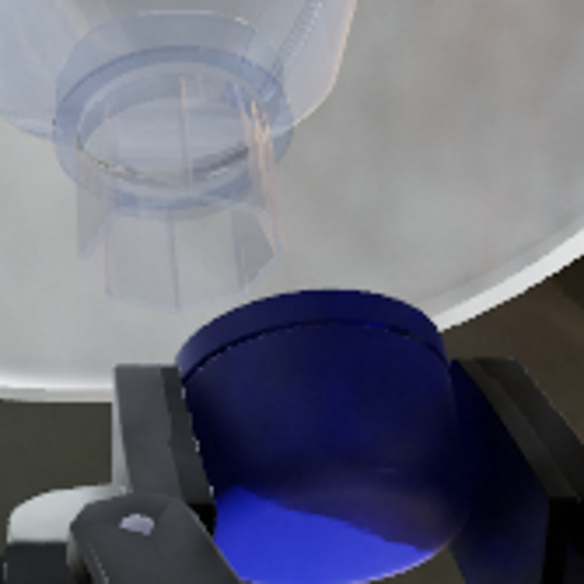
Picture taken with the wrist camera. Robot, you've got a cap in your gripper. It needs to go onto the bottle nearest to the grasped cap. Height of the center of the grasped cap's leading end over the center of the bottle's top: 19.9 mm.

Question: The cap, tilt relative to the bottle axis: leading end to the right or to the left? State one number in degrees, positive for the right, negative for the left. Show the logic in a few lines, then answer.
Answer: Leading end at (306, 368)
20 mm back along its center line: (328, 522)
If it were straight, that would be at (326, 523)
The difference has a component of 1.7 px to the right
At about 9.3 px/mm, that's 1.7 / 9.3 = 0.2 mm
Its tail end leans asin(0.2 / 20) = 1° that way, so its leading end points to the left
Answer: -1
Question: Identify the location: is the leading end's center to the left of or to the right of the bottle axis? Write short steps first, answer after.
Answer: Leading end at (306, 368), bottle at (183, 256)
Gap along the axis ≈ 19.9 mm
Pushed straight on, it lands at (288, 232)
Its miss has a component of 107.1 px to the right
Scale that way ≈ 8.06 px/mm
Offset = 107.1 / 8.06 = 13.3 mm
Answer: right
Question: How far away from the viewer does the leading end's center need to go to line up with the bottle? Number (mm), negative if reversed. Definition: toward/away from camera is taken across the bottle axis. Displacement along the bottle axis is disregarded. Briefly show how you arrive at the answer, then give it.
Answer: Leading end at (306, 368), bottle at (183, 256)
Gap along the axis ≈ 19.9 mm
Pushed straight on, it lands at (288, 232)
Its miss has a component of 12.0 px toward the viewer
Scale that way ≈ 4.78 px/mm
Offset = 12.0 / 4.78 = 2.5 mm
Answer: 2.5
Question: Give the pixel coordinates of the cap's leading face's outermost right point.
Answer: (444, 353)
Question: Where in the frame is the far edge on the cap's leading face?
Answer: (309, 435)
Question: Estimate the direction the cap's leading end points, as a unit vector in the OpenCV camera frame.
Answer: [-0.03, -0.83, 0.56]
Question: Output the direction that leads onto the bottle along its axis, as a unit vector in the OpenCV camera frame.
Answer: [-0.02, -0.84, 0.55]
